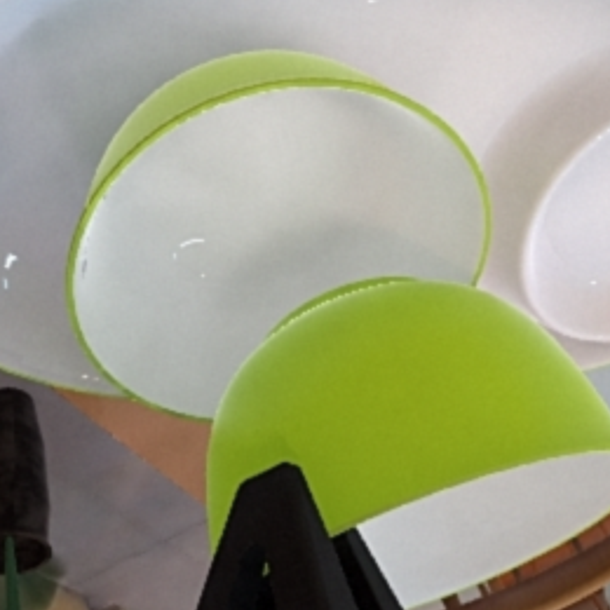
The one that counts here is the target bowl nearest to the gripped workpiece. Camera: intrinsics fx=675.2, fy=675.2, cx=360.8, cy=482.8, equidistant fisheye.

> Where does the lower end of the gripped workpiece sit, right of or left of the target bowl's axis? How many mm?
10.1 mm right
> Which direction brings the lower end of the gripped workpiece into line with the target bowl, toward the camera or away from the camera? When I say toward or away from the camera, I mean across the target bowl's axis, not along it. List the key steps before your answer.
Leading end at (356, 347), target bowl at (289, 282)
Gap along the axis ≈ 5.3 mm
Pushed straight in, it lands at (351, 334)
Its miss has a component of 70.9 px away from the camera
Scale that way ≈ 2.55 px/mm
Offset = 70.9 / 2.55 = 27.8 mm
Answer: toward
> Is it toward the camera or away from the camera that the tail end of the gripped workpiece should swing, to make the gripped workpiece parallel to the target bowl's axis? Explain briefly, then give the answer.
If it were straight, the gripped workpiece would be seen about 49° from end-on
It's seen about 59° from end-on
Its tail end leans 59 - 49 = 10° away from the camera, so its leading end points toward the camera
Answer: toward
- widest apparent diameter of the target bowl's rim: 423 px
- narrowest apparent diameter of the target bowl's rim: 316 px
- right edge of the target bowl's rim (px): (484, 209)
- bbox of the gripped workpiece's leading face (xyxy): [252, 276, 455, 405]
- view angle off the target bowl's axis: 42 degrees
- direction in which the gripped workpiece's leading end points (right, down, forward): [-0.32, -0.88, 0.34]
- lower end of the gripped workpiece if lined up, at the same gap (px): (294, 295)
